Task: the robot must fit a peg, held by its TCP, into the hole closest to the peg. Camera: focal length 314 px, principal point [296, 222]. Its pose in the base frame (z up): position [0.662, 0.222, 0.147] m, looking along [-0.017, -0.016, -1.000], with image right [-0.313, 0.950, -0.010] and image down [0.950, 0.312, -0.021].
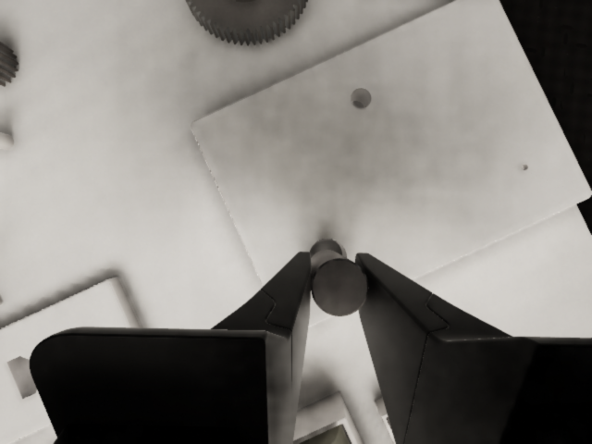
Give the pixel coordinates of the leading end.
[326, 268]
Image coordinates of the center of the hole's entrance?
[327, 257]
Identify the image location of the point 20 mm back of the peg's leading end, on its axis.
[330, 274]
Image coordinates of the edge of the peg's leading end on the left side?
[308, 268]
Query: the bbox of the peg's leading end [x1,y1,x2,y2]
[308, 249, 345, 286]
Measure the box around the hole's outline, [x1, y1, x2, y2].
[308, 238, 346, 276]
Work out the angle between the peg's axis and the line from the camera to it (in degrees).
7°
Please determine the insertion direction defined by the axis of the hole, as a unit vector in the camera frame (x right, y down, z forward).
[0.01, 0.02, 1.00]
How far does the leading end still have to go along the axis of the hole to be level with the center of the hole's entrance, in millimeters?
Unclear from nearly end-on: about 0 to 5 mm. A side view would settle it.
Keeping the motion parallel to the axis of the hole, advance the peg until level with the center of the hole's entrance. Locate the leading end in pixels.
[326, 267]
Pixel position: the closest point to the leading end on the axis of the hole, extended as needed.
[328, 258]
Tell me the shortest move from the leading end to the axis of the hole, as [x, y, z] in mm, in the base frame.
[-4.3, -0.7, 0.0]
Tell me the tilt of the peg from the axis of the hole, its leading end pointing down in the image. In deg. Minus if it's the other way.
1
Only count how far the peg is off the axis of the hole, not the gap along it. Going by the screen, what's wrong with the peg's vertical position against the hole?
It's low
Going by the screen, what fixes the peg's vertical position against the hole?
Bring it higher
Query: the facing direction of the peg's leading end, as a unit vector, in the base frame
[0.01, 0.02, -1.00]
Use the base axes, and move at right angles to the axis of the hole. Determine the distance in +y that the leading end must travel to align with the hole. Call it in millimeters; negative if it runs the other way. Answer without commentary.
-0.7
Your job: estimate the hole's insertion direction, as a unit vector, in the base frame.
[0.00, 0.00, -1.00]
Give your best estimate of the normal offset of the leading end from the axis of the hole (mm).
4.3 mm
